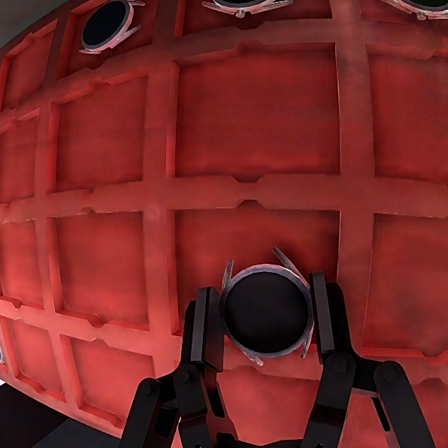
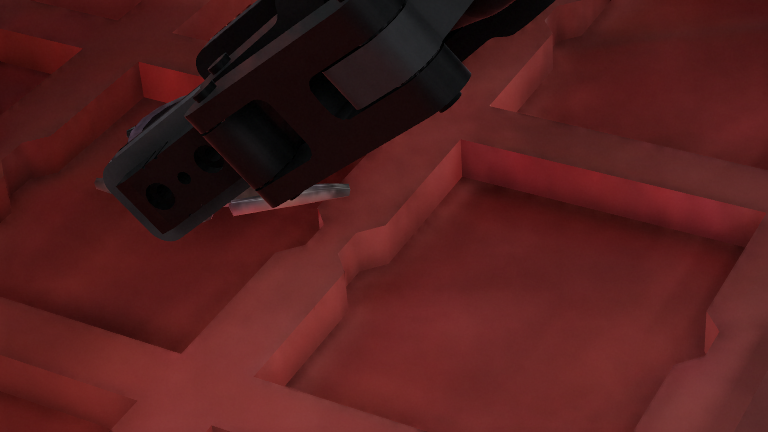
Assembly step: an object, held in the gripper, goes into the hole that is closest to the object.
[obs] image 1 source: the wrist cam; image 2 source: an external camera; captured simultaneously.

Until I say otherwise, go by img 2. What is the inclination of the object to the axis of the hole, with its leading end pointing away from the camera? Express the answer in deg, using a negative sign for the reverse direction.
-4

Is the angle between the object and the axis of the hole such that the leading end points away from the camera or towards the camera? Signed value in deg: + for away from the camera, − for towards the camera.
-4

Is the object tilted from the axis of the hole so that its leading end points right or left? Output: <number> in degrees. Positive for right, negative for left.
1

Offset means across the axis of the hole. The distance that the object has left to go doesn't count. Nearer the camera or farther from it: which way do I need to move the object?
Nearer the camera.

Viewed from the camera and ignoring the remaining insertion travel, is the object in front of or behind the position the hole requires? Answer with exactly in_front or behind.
behind
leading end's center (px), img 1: [268, 308]
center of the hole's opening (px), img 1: [246, 279]
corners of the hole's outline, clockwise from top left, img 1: [165, 200], [342, 200], [330, 360], [171, 341]
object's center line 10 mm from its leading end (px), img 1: [265, 313]
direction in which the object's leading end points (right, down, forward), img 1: [0.20, -0.14, 0.97]
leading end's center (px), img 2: [235, 170]
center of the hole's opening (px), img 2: [156, 191]
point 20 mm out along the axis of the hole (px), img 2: [144, 116]
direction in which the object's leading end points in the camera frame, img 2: [0.09, 0.85, 0.52]
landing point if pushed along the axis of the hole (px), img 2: [236, 176]
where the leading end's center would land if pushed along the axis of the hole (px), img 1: [268, 307]

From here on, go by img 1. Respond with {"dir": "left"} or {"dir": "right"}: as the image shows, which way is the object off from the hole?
{"dir": "right"}

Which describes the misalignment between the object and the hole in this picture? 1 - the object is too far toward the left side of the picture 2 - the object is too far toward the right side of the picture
2
